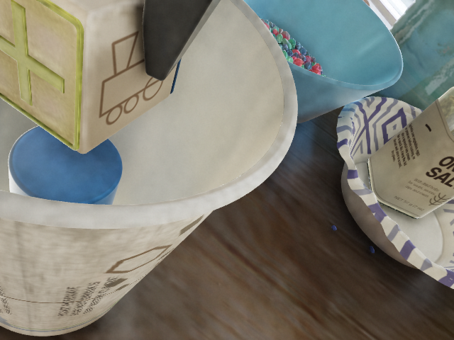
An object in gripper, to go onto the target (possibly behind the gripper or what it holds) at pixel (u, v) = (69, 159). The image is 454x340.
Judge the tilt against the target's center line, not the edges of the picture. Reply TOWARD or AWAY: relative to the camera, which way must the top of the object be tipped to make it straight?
TOWARD
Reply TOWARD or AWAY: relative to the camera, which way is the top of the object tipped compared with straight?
AWAY
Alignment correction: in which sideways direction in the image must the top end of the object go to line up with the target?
Right
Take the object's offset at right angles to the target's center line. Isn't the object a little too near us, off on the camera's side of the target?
No
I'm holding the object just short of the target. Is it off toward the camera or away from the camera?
It's off away from the camera.
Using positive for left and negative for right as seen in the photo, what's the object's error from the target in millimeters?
-0.9 mm
